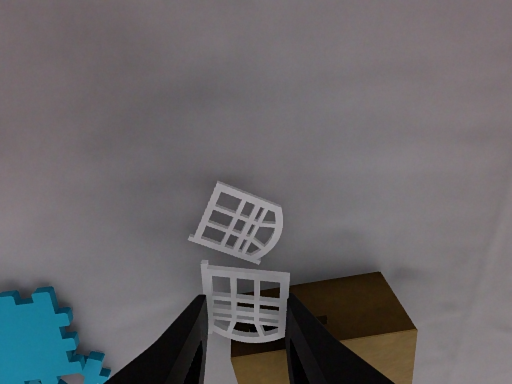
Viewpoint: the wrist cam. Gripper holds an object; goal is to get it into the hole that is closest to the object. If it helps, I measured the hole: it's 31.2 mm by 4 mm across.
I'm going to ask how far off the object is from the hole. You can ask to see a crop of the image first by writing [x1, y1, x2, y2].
[80, 74, 390, 384]
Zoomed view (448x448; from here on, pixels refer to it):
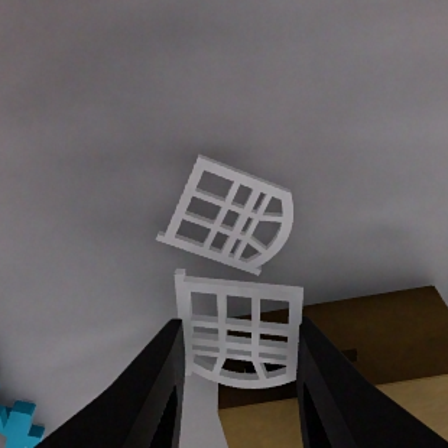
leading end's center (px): [240, 384]
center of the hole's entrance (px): [300, 363]
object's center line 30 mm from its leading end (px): [238, 293]
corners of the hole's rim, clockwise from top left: [244, 366], [355, 348], [359, 360], [244, 378]
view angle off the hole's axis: 40°
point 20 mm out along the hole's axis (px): [291, 308]
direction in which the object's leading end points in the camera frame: [0.00, 0.91, 0.42]
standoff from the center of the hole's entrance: 2.9 mm
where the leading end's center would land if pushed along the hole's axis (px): [241, 392]
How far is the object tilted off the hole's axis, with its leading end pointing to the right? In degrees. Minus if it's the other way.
-10
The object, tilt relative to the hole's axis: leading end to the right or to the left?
left
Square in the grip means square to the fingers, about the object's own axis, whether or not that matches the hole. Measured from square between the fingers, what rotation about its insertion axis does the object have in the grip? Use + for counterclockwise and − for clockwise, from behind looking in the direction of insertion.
-10°
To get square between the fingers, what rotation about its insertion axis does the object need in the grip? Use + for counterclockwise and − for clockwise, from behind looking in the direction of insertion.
10°
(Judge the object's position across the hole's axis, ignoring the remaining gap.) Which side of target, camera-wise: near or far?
Near.
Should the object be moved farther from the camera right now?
Yes
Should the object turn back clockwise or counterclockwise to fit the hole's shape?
counterclockwise
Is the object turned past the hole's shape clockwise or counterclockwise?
clockwise
